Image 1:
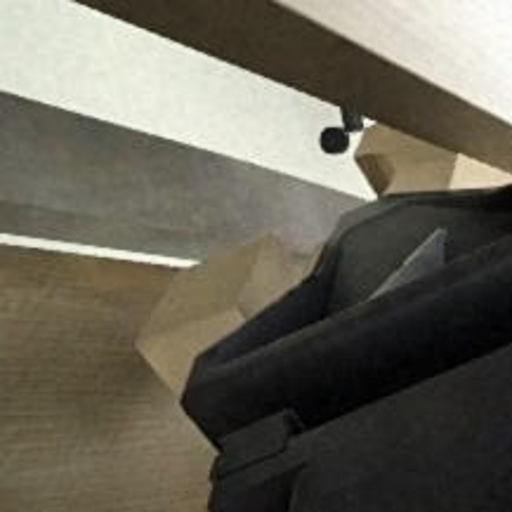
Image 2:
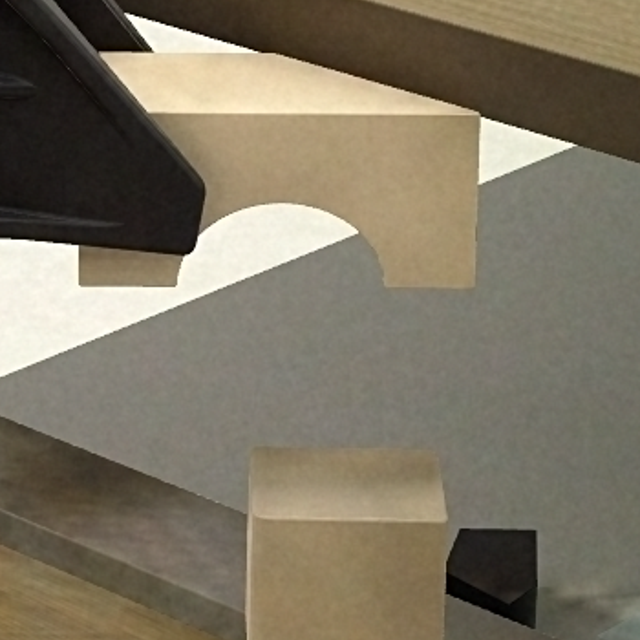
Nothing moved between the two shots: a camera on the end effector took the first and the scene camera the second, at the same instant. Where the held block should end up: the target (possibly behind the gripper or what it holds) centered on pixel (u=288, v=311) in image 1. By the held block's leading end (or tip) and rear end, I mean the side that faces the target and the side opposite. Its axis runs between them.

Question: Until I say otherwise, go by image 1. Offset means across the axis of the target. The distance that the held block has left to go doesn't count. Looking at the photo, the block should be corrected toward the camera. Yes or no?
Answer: No
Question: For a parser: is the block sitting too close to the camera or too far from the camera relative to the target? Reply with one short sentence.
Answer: It is too close to the camera.
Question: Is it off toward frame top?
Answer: Yes
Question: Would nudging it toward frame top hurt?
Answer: Yes
